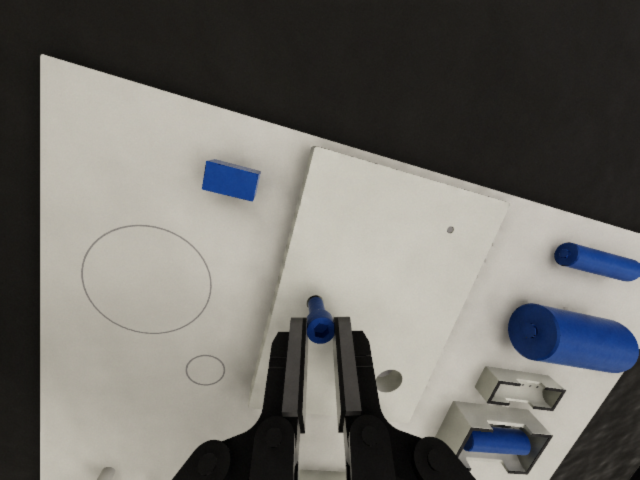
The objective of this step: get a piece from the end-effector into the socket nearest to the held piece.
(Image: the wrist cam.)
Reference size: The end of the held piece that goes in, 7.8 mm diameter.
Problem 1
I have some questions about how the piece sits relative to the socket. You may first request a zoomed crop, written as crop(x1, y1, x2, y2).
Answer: crop(270, 280, 370, 380)
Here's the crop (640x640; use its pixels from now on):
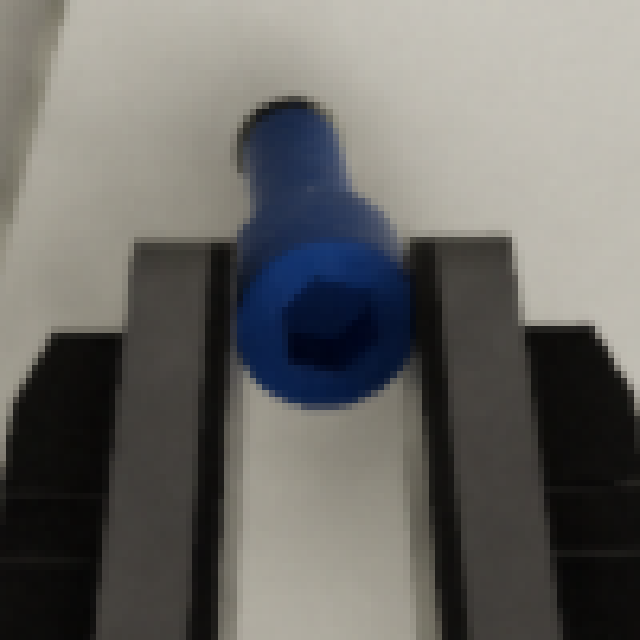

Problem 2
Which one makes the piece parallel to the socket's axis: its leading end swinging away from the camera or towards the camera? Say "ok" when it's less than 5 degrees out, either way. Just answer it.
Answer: towards

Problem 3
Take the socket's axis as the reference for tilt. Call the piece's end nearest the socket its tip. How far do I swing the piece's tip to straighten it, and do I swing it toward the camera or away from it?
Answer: 6°, toward the camera
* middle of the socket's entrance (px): (289, 149)
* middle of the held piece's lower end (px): (291, 150)
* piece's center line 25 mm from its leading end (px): (325, 312)
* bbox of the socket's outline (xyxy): [235, 100, 342, 196]
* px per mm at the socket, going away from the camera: 10.8
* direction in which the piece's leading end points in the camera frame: [-0.10, -0.21, 0.97]
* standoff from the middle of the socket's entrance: 3 mm
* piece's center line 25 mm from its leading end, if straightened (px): (334, 346)
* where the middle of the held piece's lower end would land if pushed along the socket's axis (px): (287, 132)
